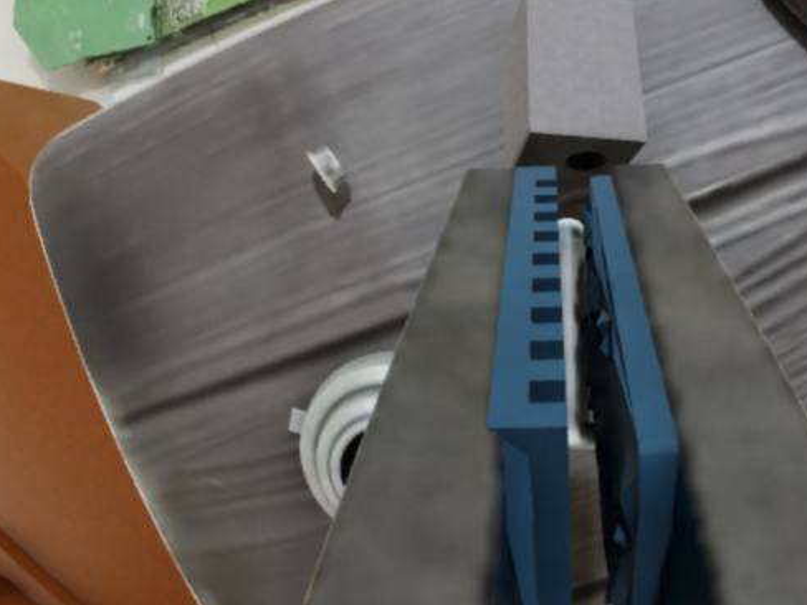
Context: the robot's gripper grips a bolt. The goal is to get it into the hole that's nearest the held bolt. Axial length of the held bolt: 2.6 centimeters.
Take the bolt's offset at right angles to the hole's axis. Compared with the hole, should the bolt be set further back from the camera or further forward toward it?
Further forward

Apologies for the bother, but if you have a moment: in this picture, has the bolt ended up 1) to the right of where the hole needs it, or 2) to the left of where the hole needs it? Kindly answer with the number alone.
2
